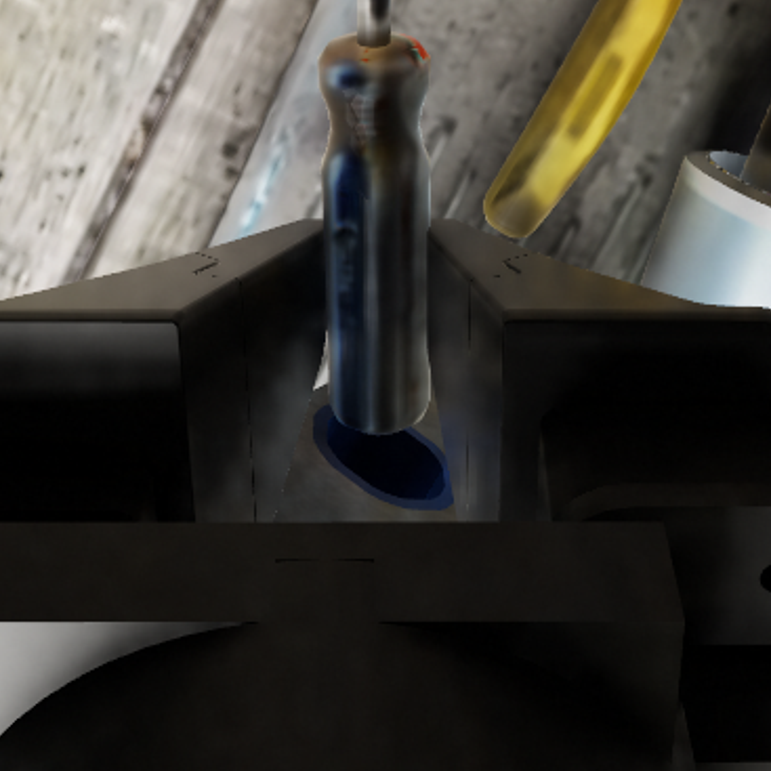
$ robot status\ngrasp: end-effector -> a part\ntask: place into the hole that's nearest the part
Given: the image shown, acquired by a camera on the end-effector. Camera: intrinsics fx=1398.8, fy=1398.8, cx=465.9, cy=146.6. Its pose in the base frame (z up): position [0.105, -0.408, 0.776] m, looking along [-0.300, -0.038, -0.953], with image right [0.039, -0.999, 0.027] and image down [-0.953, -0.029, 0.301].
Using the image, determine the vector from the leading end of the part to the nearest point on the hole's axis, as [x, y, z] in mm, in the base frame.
[-1.5, -3.2, -0.4]
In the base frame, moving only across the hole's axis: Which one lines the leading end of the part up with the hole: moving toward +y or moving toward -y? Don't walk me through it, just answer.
-y
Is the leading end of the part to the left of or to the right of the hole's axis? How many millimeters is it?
3.4 mm left
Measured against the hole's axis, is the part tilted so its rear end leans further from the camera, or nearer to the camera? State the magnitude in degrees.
11° nearer
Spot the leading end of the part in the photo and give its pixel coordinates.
(379, 418)
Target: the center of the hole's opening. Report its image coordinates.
(386, 454)
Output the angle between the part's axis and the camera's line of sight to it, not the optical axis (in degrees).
57
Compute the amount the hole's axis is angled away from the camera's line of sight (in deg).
63
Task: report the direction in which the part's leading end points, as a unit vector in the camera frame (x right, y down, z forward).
[-0.02, 0.93, 0.38]
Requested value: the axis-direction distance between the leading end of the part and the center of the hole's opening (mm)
5.0
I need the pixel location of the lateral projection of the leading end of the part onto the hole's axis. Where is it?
(401, 427)
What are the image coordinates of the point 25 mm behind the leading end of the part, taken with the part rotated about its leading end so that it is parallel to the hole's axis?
(460, 275)
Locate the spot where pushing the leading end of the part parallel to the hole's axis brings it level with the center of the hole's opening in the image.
(364, 446)
